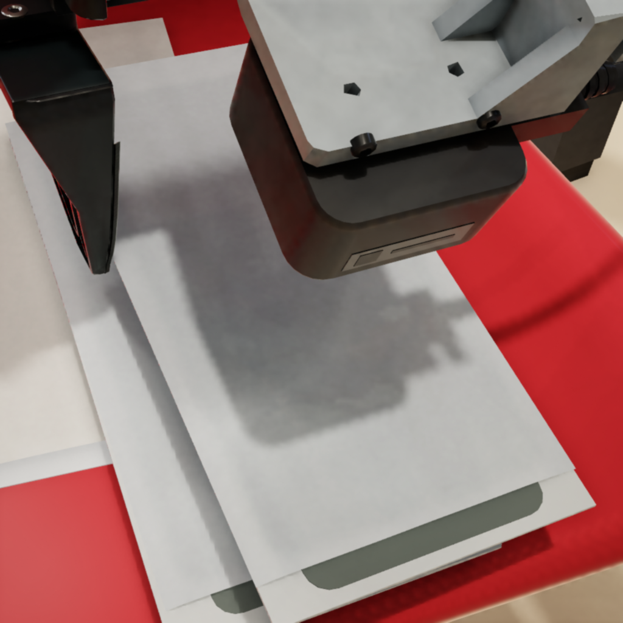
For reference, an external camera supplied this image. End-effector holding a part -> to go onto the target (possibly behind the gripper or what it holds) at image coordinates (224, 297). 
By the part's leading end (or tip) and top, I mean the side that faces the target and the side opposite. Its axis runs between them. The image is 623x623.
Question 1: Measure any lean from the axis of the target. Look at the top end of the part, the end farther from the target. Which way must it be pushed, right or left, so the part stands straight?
Left
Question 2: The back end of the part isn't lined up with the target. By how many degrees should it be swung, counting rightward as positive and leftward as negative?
-4°
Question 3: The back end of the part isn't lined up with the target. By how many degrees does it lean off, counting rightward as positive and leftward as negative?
+4°
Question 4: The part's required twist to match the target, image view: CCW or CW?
CW
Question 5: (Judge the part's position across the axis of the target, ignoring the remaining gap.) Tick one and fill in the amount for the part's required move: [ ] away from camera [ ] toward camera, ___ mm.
Away from camera, 3.9 mm
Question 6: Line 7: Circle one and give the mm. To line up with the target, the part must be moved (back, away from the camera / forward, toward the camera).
Back, away from the camera, 3.9 mm
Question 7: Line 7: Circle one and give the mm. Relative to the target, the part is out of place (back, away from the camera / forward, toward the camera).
Forward, toward the camera, 3.9 mm
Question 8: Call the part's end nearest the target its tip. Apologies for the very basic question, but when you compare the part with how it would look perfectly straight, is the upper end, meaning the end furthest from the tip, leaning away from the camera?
Yes
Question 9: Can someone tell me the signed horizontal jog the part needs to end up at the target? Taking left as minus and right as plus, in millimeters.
-16.7 mm
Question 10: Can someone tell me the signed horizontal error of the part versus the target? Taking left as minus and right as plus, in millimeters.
+16.7 mm
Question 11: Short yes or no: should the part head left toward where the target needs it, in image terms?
Yes
